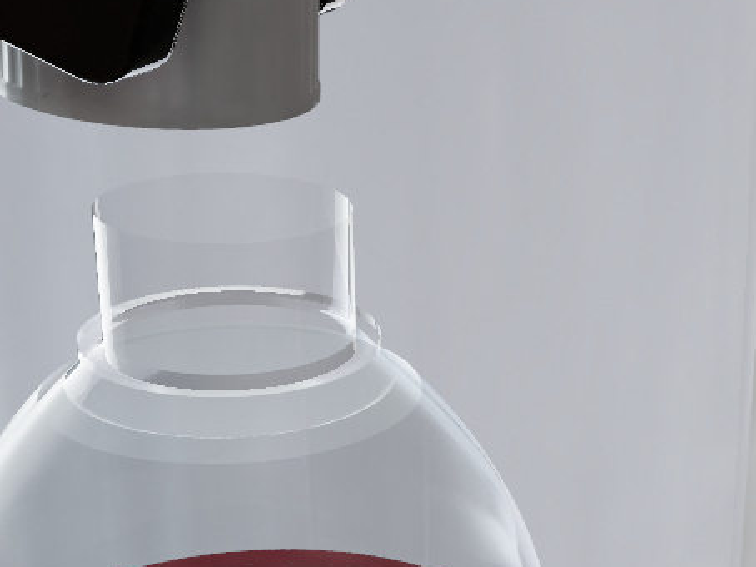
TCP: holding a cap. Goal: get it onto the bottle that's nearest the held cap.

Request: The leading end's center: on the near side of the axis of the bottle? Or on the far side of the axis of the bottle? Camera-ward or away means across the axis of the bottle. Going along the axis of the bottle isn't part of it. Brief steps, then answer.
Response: Leading end at [160, 86], bottle at [232, 328]
Gap along the axis ≈ 25.8 mm
Pushed straight on, it lands at [177, 353]
Its miss has a component of 23.3 px to the near side
Scale that way ≈ 3.69 px/mm
Offset = 23.3 / 3.69 = 6.3 mm
=> near side
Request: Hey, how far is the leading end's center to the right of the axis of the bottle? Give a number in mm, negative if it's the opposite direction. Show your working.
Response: Leading end at [160, 86], bottle at [232, 328]
Gap along the axis ≈ 25.8 mm
Pushed straight on, it lands at [177, 353]
Its miss has a component of 55.7 px left
Scale that way ≈ 10.89 px/mm
Offset = 55.7 / 10.89 = 5.1 mm
=> -5.1
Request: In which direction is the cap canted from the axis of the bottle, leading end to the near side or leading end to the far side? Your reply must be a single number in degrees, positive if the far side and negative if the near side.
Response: 1
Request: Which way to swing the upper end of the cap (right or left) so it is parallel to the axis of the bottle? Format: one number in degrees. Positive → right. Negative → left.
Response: -2
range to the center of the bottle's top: 18.4 cm
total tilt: 2 degrees
